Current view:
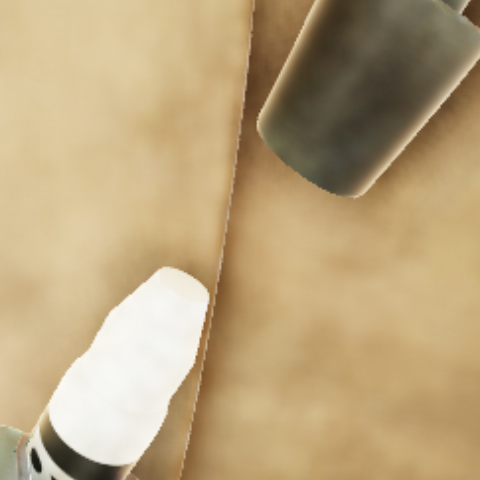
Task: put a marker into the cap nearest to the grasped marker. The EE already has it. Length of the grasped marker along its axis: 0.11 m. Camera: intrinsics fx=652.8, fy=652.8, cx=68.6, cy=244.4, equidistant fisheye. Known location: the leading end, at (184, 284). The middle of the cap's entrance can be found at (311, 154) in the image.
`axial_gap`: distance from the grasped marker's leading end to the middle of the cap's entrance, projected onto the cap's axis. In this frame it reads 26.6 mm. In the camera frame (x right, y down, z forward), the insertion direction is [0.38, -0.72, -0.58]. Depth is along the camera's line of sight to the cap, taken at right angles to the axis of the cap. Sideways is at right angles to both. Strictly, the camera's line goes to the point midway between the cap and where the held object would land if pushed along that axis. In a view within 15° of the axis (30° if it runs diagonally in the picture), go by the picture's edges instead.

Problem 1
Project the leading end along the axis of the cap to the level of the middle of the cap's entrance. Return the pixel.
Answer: (288, 132)

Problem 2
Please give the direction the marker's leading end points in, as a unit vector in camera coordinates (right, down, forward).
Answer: [0.40, -0.81, -0.42]

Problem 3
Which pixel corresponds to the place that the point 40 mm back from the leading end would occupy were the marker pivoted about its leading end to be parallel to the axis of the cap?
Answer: (73, 436)

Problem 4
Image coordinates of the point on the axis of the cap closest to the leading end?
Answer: (201, 307)

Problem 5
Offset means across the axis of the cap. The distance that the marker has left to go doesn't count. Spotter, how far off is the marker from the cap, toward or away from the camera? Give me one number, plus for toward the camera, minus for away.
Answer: -2.0 mm

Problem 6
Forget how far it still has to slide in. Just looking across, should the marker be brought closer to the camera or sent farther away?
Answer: closer

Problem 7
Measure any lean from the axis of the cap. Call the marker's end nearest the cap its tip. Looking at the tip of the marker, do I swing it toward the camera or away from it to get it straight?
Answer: Toward

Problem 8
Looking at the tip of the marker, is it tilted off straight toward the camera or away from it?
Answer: Away

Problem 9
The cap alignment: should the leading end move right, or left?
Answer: Right

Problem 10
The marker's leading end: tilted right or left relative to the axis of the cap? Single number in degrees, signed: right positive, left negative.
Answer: -4
